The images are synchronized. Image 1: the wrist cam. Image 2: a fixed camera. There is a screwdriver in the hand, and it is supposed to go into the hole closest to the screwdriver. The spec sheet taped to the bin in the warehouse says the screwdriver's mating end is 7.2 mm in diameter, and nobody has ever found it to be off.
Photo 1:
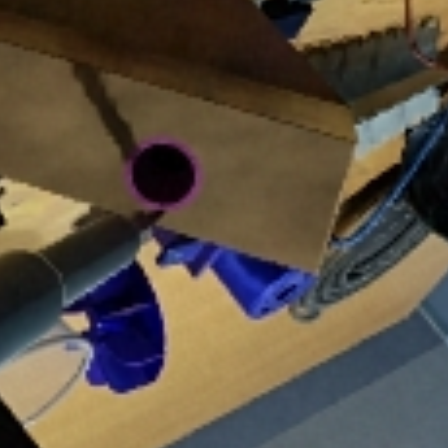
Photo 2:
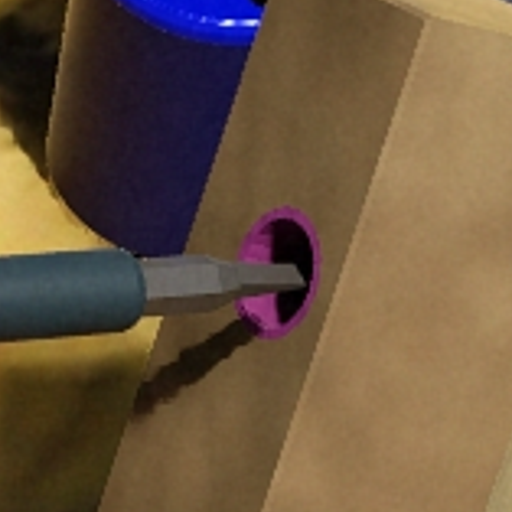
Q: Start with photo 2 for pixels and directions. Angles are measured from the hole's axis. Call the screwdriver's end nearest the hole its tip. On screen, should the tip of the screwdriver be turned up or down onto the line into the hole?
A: down
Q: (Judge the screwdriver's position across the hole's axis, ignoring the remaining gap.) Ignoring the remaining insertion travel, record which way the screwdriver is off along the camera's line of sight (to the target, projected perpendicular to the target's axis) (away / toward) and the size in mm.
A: Toward, 5.6 mm
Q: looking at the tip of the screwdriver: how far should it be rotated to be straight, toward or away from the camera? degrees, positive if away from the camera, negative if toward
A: +4°
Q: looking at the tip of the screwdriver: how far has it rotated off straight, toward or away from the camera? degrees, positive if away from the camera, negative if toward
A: -4°
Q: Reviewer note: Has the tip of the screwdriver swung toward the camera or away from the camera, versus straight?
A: The tip has swung 4° toward the camera.
